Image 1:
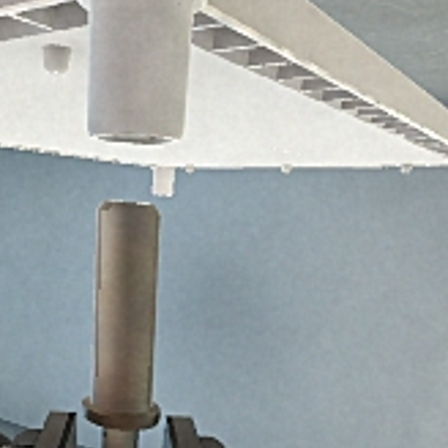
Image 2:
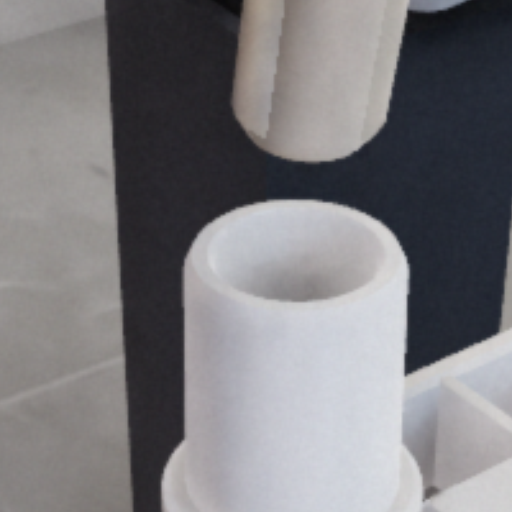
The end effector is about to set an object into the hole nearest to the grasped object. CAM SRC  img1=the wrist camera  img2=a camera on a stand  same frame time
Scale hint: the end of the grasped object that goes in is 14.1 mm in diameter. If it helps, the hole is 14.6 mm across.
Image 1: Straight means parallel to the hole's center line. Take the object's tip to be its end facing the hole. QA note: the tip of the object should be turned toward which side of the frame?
Left
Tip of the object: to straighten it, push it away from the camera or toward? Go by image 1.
Away
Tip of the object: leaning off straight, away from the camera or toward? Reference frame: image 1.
Toward
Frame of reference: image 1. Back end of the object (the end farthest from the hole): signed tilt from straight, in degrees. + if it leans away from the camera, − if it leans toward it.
6°
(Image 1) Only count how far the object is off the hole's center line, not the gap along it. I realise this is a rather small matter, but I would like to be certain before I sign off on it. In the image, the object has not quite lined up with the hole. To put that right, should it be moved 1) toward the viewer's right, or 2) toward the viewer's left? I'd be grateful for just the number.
1
